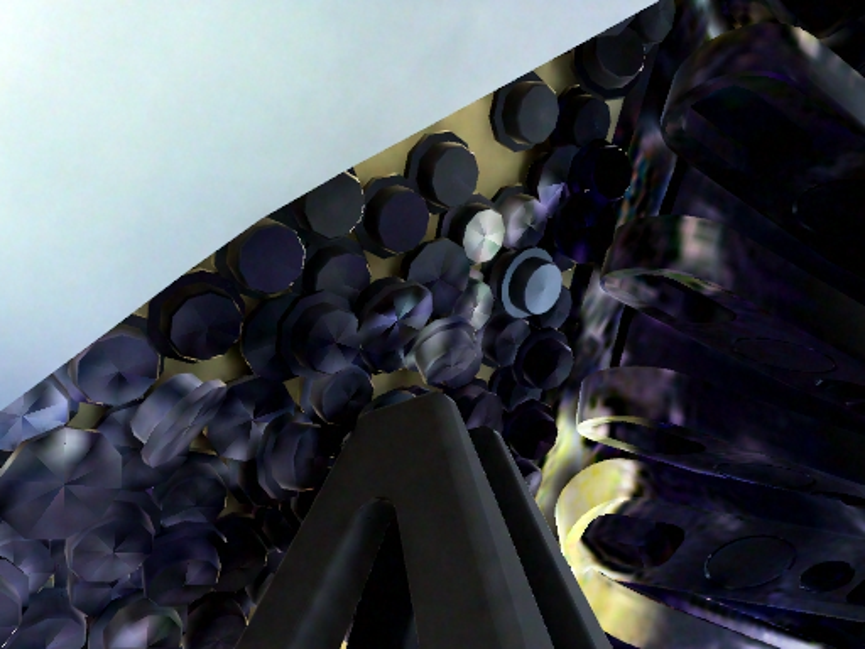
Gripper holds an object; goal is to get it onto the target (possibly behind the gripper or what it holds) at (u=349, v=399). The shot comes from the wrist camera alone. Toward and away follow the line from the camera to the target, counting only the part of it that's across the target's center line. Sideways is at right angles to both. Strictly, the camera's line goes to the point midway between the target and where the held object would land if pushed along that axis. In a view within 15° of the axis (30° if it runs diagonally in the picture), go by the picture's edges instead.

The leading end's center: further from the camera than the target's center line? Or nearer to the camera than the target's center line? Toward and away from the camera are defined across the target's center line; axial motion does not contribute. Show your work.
Leading end at (387, 428), target at (349, 399)
Gap along the axis ≈ 7.0 mm
Pushed straight on, it lands at (363, 408)
Its miss has a component of 17.1 px further from the camera
Scale that way ≈ 4.75 px/mm
Offset = 17.1 / 4.75 = 3.6 mm
So: Further
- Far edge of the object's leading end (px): (409, 447)
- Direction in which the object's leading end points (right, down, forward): [-0.58, -0.37, 0.73]
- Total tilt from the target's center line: 2°
